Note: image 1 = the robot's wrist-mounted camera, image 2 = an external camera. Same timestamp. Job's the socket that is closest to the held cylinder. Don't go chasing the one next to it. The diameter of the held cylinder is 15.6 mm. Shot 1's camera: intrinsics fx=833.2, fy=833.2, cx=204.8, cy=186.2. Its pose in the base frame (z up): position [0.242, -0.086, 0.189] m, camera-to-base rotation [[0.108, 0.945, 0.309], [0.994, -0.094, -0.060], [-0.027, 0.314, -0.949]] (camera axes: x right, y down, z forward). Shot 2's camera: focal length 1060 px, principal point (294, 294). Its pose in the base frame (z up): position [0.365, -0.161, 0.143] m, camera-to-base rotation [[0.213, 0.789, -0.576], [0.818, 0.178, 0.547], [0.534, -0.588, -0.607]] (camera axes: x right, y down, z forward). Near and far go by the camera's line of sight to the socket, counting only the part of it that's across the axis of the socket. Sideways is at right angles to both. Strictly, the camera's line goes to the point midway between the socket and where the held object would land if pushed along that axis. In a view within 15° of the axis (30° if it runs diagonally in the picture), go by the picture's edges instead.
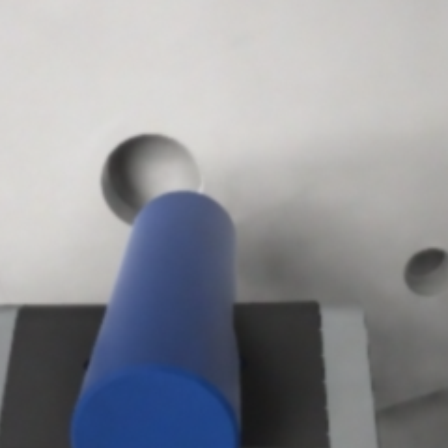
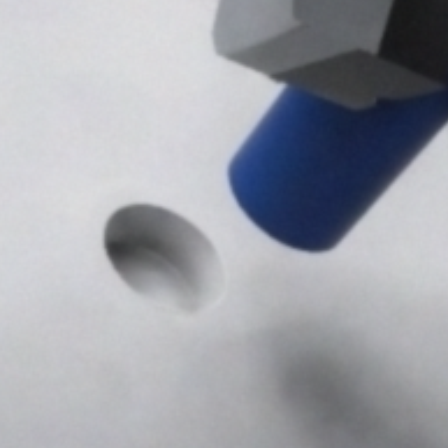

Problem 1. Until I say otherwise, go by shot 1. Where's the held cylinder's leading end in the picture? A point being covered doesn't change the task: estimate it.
(183, 239)
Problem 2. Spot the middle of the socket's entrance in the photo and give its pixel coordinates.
(152, 183)
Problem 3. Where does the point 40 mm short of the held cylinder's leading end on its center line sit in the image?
(162, 388)
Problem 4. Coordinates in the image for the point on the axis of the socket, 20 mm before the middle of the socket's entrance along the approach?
(139, 227)
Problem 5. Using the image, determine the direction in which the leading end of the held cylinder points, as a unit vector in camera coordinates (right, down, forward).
[0.03, -0.31, 0.95]
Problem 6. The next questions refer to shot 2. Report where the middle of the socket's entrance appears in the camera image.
(167, 256)
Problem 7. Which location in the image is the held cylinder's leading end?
(285, 201)
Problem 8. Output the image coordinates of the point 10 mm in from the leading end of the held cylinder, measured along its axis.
(333, 142)
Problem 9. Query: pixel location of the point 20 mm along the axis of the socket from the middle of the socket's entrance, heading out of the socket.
(250, 147)
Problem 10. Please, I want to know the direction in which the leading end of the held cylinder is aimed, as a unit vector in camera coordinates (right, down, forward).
[-0.53, 0.59, 0.61]
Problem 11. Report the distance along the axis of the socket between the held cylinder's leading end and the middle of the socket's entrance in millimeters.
16.9 mm
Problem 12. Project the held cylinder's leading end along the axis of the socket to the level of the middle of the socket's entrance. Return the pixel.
(213, 288)
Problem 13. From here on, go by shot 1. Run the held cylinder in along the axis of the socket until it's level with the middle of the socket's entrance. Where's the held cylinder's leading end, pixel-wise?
(189, 201)
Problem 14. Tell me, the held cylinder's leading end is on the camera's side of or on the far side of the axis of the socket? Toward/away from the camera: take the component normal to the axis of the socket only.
Far side
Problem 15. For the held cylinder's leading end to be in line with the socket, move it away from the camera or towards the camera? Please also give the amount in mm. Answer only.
Towards, 1.8 mm
